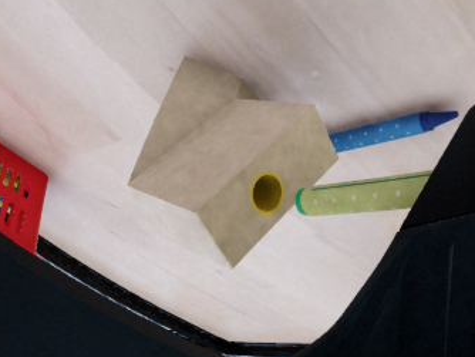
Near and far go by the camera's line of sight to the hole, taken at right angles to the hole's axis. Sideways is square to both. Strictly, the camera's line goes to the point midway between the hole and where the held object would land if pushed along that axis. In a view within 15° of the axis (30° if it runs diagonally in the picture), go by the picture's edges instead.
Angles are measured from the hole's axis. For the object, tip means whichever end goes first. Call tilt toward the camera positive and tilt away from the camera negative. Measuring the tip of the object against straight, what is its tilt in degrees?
-4°

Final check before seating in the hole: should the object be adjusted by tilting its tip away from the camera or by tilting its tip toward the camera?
It should be adjusted by tilting its tip 4° toward the camera.

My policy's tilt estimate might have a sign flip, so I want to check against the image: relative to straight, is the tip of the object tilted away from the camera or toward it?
The tip is tilted away from the camera.

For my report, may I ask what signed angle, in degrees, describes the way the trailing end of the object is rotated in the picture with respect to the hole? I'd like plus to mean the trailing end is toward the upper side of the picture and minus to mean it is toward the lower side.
+11°

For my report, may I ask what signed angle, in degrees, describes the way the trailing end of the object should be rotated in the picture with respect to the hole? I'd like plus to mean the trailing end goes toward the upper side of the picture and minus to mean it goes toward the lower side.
-11°

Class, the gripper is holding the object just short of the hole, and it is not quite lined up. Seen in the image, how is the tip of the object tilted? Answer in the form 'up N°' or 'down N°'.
down 11°
